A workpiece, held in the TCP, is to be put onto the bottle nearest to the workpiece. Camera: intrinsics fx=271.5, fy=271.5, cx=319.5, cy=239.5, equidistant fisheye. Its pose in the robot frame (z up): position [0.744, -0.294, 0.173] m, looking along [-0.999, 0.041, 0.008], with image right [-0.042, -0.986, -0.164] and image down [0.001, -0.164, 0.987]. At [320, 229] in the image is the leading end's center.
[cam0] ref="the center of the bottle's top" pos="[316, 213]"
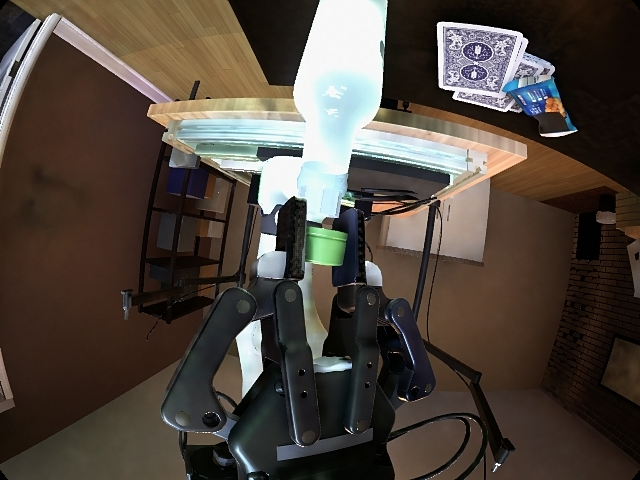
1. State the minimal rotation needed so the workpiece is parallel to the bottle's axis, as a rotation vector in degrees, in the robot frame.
[0, -1, 0]

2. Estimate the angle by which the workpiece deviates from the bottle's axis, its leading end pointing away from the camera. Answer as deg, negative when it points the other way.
1

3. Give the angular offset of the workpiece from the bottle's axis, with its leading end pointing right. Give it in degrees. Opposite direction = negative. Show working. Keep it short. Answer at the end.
Leading end at [320, 229]
10 mm back along its center line: [316, 249]
If it were straight, that would be at [316, 249]
The difference has a component of 0.0 px left
At about 2.04 px/mm, that's 0.0 / 2.04 = 0.0 mm
Its tail end leans asin(0.0 / 10) = 0° that way
Answer: 0

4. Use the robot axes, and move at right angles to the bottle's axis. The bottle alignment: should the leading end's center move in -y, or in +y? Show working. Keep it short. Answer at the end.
Move right ≈ -2.9 mm, along [-0.06, -1.00, 0.00]
Move away from the camera ≈ 2.9 mm, along [-1.00, 0.06, 0.00]
y: -2.9 × -1.0 + 2.9 × 0.06 = 3.1 mm
Answer: +y

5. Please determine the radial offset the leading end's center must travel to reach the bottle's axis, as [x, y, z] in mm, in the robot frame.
[-2.7, 3.0, 0.0]

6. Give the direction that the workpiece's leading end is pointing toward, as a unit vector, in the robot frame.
[-0.01, 0.00, -1.00]

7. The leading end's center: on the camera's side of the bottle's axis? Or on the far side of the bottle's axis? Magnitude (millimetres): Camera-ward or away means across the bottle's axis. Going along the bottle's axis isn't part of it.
Hard to tell from this view: probably between 12.0 mm to the camera's side and 13.0 mm to the far side. I'd look again from closer, or from another side.

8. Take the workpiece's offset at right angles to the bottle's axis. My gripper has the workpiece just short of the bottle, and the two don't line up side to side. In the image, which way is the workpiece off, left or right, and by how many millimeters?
Right, 2.9 mm
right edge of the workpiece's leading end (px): [347, 233]
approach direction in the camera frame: [0.16, -0.99, -0.01]
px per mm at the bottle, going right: 2.0
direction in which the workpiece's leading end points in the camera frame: [0.16, -0.99, 0.00]
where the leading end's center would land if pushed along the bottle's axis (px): [322, 214]
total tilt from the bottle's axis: 1°
